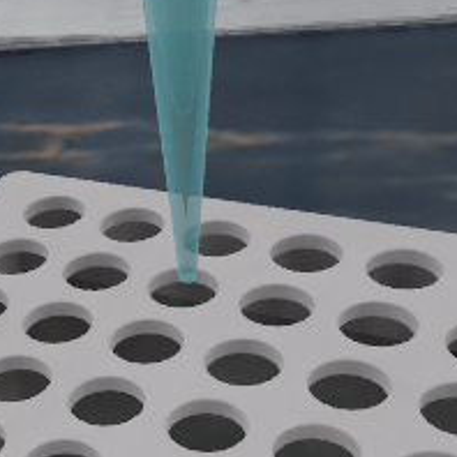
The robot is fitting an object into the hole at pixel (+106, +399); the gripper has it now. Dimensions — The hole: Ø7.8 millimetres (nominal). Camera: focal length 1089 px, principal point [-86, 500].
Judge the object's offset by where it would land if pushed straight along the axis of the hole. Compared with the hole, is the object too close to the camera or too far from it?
Too far

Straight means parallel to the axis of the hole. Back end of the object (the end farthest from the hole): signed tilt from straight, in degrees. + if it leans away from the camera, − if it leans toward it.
-4°

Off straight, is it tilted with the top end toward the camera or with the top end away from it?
Top toward

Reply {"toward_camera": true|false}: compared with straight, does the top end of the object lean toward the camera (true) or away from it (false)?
{"toward_camera": true}

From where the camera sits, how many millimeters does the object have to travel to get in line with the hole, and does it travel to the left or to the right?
8.0 mm, to the left

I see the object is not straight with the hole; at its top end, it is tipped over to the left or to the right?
It is tipped to the left.

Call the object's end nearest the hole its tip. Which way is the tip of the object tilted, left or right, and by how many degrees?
Right, 2 degrees
